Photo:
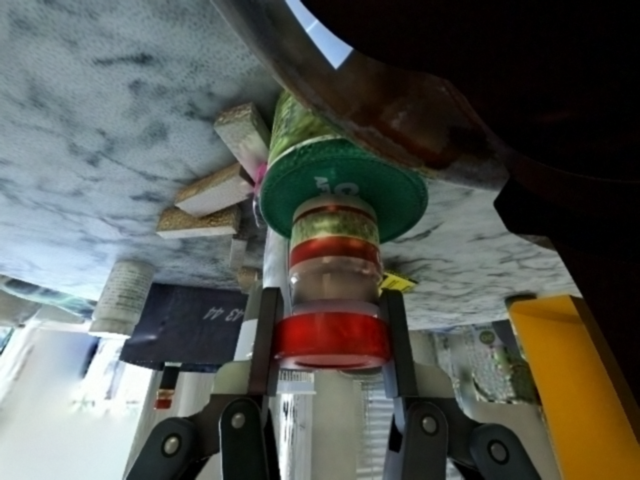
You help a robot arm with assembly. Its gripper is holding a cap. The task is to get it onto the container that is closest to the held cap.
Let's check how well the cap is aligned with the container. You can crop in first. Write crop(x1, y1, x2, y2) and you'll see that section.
crop(240, 210, 420, 390)
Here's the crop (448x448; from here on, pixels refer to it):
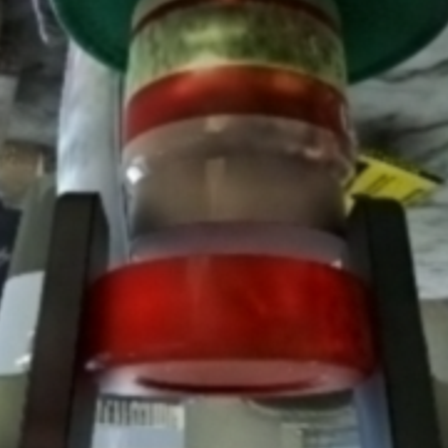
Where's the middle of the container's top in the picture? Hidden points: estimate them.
(238, 252)
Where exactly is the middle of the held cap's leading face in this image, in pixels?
(227, 292)
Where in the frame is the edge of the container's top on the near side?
(239, 220)
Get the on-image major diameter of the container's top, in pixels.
221
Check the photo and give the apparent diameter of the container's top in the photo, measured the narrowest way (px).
56
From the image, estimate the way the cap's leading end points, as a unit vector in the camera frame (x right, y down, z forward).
[0.01, -0.85, 0.52]
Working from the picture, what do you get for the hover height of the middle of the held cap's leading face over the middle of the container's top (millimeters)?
9.0
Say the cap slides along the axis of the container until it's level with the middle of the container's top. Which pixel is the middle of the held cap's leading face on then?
(227, 237)
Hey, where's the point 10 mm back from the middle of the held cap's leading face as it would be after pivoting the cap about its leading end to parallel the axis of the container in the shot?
(227, 358)
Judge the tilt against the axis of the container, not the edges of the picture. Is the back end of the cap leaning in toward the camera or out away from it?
toward
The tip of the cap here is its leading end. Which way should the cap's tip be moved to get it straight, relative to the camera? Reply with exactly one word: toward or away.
toward
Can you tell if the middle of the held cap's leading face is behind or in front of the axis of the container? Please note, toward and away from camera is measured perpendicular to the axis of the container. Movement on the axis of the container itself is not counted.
In front
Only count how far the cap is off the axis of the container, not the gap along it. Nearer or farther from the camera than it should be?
nearer
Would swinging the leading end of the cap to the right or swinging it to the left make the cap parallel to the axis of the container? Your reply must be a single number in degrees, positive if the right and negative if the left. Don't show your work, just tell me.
1
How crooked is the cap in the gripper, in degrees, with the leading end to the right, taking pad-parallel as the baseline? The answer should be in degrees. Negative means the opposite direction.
-1
